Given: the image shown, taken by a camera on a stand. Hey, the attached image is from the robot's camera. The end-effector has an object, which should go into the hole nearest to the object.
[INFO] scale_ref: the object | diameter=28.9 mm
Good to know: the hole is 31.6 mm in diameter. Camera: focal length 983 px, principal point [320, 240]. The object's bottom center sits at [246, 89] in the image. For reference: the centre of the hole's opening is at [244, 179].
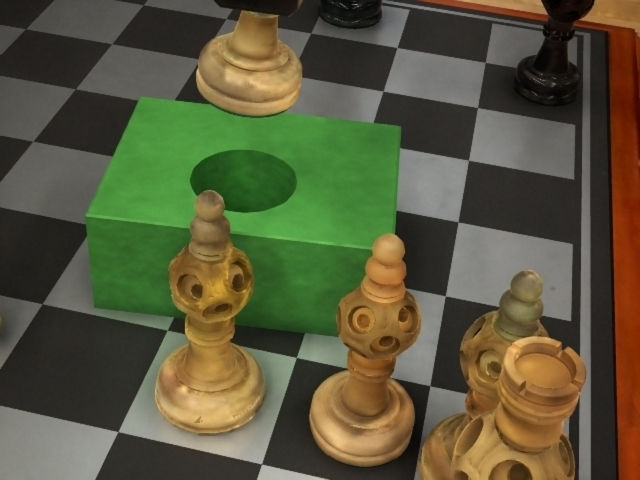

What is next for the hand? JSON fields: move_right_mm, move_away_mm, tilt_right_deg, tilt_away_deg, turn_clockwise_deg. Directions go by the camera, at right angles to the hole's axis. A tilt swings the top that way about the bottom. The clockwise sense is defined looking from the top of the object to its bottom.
{"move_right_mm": -0.1, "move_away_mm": -0.5, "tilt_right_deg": -6, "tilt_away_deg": 2, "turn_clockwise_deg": 0}

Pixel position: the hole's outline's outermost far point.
[244, 149]

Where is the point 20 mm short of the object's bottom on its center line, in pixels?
[256, 25]

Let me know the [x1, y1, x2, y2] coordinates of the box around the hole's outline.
[190, 149, 296, 212]

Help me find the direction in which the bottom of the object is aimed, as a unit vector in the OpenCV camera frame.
[-0.18, 0.74, 0.64]

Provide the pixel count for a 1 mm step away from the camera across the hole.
2.0

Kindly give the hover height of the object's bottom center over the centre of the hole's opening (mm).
30.7 mm

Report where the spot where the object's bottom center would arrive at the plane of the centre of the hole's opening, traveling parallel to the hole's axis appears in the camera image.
[244, 178]
